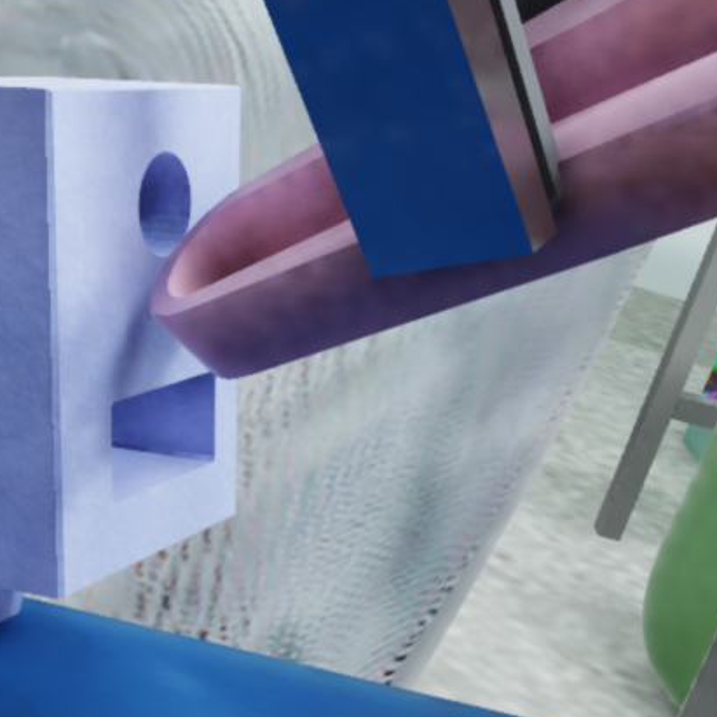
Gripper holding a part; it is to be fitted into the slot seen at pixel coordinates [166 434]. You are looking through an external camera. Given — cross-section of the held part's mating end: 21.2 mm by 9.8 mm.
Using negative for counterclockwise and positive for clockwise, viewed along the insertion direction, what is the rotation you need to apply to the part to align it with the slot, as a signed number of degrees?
+38°

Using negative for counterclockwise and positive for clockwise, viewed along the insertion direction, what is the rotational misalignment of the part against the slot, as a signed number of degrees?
-38°

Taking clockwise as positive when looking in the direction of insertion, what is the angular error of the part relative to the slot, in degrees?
-38°

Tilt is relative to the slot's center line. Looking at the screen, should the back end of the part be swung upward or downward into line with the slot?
downward

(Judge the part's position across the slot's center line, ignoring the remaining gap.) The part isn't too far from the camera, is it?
No, it isn't.

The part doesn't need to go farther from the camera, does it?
Yes, it does.

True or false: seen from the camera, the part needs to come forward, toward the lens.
False

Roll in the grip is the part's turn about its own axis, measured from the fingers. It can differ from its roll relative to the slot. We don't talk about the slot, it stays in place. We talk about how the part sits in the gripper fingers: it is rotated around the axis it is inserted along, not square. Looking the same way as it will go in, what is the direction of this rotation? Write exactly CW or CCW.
CCW

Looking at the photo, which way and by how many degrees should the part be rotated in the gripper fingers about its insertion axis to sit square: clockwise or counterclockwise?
clockwise, 22°

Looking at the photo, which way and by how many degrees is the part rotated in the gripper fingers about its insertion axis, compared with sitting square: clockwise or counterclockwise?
counterclockwise, 22°

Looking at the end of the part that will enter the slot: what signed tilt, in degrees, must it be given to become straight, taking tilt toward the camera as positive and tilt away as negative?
21°

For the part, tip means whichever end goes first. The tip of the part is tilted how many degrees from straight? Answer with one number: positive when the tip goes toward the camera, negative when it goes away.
-21°

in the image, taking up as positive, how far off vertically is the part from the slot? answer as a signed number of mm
+14 mm

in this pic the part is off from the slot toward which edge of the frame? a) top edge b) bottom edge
a
